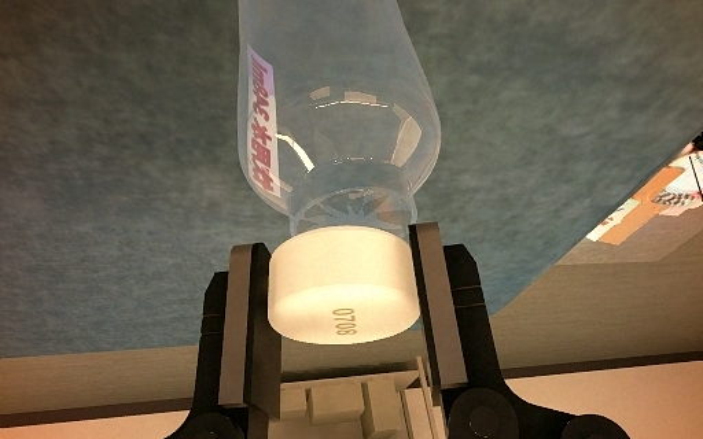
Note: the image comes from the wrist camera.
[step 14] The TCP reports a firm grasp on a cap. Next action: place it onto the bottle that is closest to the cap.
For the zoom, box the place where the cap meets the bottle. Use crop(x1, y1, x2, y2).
crop(150, 150, 420, 420)
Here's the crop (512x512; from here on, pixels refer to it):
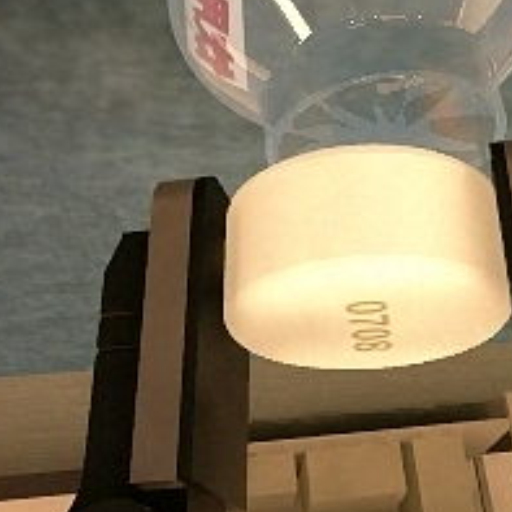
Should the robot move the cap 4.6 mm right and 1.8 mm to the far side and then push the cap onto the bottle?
No. Swing the cap's back end 5° right, pivoting on its leading end. Then make that move, and slide it straight on.
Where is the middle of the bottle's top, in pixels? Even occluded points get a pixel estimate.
(396,192)
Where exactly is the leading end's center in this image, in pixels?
(363,208)
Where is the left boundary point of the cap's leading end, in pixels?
(230,219)
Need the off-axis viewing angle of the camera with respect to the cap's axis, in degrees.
63°
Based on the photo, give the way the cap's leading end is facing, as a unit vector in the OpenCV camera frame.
[-0.06, -0.85, 0.52]
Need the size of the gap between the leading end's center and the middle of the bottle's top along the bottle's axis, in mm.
2.7 mm
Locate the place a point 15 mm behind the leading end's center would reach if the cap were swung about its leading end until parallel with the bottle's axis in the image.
(379,313)
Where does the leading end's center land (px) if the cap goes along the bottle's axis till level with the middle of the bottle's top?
(361,191)
